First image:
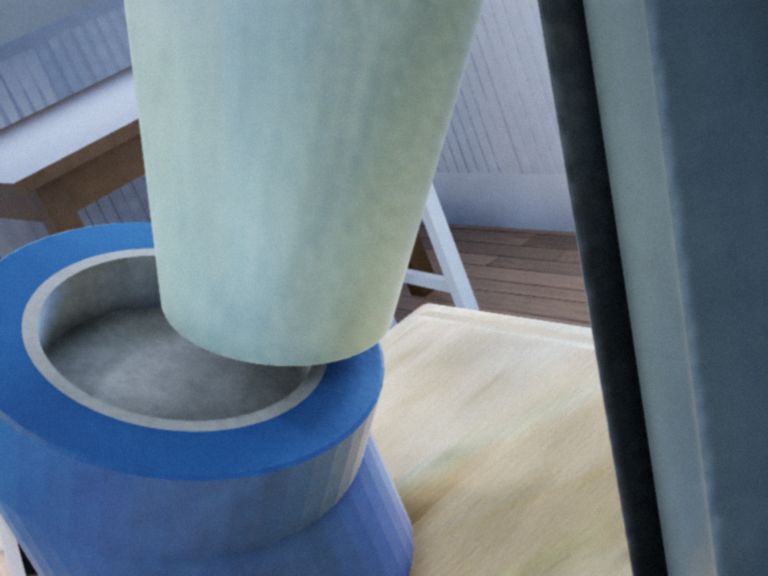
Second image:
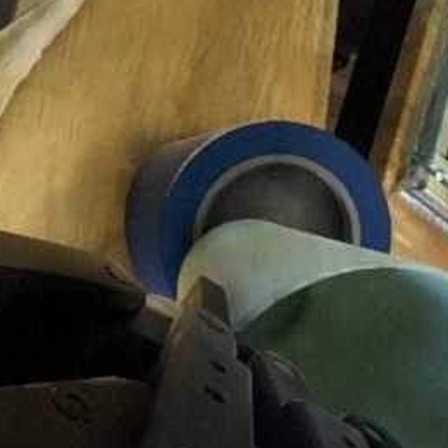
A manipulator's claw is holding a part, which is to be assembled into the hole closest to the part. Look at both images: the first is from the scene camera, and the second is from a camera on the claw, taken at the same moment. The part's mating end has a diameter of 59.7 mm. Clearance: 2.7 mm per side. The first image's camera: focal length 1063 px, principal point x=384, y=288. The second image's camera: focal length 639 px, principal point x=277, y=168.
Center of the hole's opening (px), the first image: x=180, y=329
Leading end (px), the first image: x=278, y=308
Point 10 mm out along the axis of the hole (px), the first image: x=185, y=295
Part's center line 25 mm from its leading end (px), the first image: x=285, y=214
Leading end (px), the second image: x=244, y=284
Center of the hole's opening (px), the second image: x=278, y=238
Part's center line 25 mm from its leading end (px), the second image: x=259, y=304
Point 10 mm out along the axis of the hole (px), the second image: x=281, y=243
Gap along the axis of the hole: 0.65 cm
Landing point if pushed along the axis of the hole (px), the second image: x=243, y=280
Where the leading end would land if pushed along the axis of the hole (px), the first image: x=273, y=330

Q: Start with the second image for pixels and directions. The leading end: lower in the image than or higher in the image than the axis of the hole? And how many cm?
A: 1.76 cm lower

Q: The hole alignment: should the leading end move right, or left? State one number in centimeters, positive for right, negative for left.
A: 1.47

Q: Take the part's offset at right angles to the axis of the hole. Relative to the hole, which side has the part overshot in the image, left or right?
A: Left

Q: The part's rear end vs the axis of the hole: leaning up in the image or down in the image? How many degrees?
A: 1.9° down

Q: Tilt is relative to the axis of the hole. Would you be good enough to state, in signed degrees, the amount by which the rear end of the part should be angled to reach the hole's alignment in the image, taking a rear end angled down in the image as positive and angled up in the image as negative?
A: -1.9°

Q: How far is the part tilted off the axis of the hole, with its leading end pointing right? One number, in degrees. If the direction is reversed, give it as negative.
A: -8.0

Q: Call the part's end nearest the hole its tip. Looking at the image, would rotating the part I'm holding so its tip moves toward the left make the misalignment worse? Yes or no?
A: Yes

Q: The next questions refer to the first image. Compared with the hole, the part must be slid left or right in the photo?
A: Left

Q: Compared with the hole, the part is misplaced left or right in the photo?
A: Right
